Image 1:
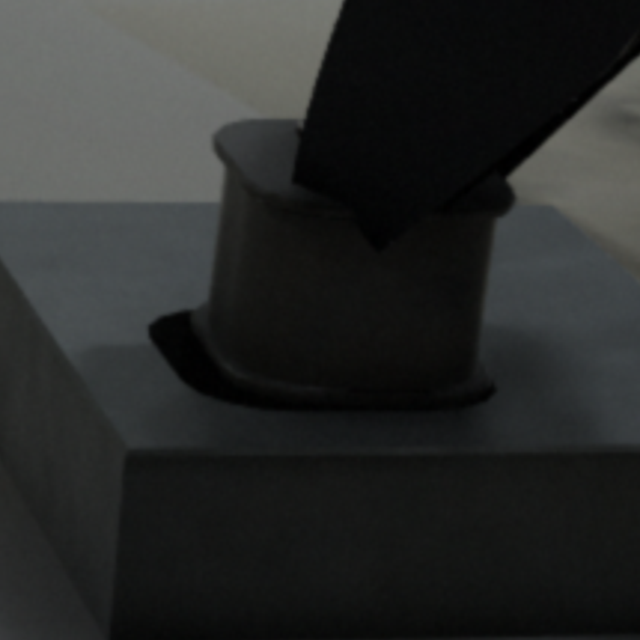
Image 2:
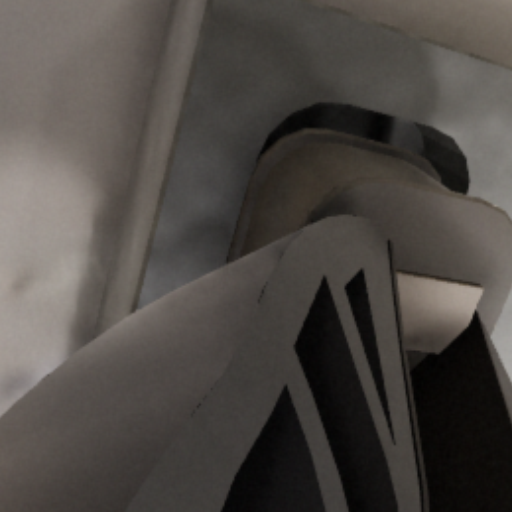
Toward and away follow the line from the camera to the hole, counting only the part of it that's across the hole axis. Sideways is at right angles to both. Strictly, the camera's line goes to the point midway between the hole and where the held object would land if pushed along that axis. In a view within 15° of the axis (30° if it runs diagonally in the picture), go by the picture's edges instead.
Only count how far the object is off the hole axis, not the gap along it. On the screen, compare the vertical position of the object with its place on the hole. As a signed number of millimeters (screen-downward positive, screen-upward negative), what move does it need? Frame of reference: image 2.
-2 mm

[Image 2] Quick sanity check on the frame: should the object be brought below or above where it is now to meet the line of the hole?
Above

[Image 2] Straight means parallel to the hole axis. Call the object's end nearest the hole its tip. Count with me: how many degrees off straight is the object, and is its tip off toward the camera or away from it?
2 degrees, away from the camera.

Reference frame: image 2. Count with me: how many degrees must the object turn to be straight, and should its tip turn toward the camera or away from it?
2 degrees, toward the camera.

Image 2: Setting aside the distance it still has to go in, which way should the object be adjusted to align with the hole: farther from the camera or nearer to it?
Farther

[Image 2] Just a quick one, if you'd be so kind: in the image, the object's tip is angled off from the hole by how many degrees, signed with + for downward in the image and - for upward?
-2°

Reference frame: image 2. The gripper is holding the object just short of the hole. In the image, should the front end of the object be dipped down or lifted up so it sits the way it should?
down

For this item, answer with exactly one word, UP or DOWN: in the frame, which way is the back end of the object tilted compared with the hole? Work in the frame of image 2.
DOWN
